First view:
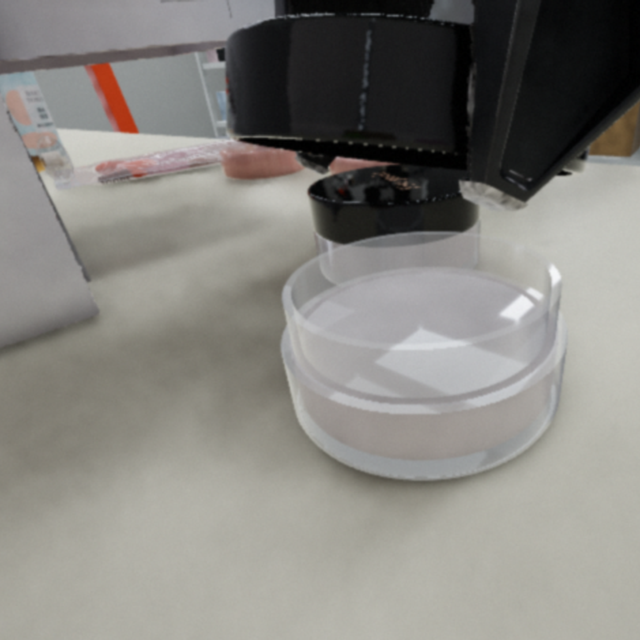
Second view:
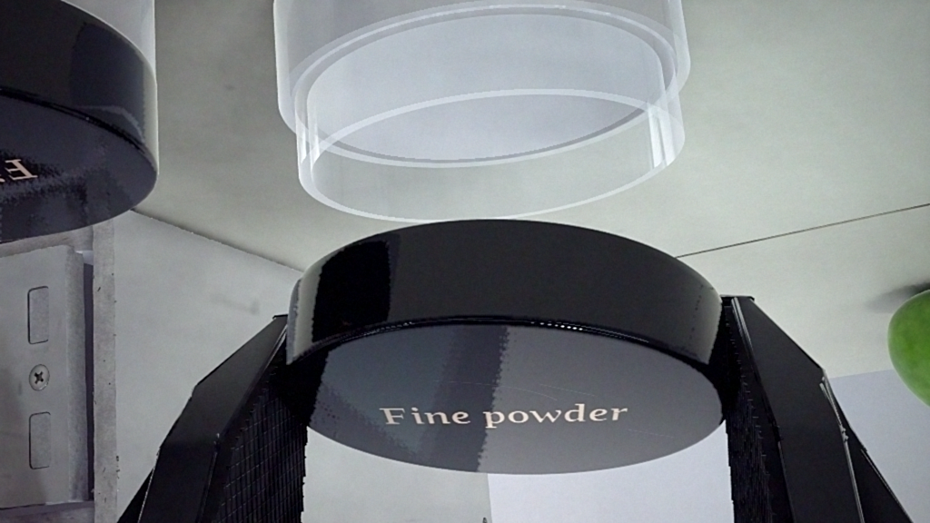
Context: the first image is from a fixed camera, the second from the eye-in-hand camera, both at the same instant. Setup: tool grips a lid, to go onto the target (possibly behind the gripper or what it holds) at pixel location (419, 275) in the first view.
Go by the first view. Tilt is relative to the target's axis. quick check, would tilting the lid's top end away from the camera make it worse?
yes
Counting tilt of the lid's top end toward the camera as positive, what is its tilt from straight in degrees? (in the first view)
-12°
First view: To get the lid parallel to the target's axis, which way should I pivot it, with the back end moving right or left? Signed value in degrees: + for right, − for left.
-9
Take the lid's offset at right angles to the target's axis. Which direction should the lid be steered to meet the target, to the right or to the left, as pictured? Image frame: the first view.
It should be steered to the right.
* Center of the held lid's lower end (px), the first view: (406, 159)
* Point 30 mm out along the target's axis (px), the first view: (409, 84)
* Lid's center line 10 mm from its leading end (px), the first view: (413, 87)
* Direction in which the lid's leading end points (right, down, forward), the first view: [-0.10, 0.95, 0.31]
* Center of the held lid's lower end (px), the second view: (505, 323)
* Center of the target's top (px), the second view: (491, 167)
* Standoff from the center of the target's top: 19.8 mm
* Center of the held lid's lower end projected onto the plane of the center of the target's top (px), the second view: (489, 170)
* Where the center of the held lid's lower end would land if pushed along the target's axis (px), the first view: (413, 276)
